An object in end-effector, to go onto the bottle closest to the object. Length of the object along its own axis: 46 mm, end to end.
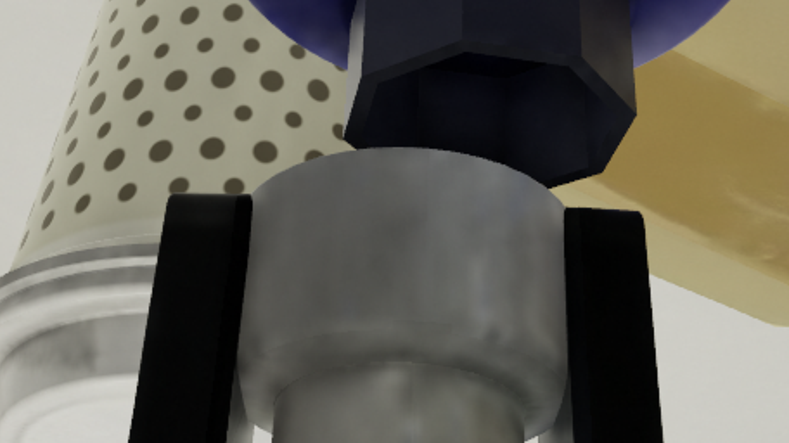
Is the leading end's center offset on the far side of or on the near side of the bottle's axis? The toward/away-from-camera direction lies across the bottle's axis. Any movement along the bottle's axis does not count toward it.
far side
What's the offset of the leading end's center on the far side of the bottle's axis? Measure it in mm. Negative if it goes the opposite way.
12.8
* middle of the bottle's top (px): x=487, y=127
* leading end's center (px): x=406, y=233
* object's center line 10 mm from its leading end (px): x=402, y=341
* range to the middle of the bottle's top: 11.3 cm
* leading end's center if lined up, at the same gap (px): x=487, y=156
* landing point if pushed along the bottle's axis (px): x=406, y=206
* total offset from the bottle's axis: 14.4 mm
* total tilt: 0°
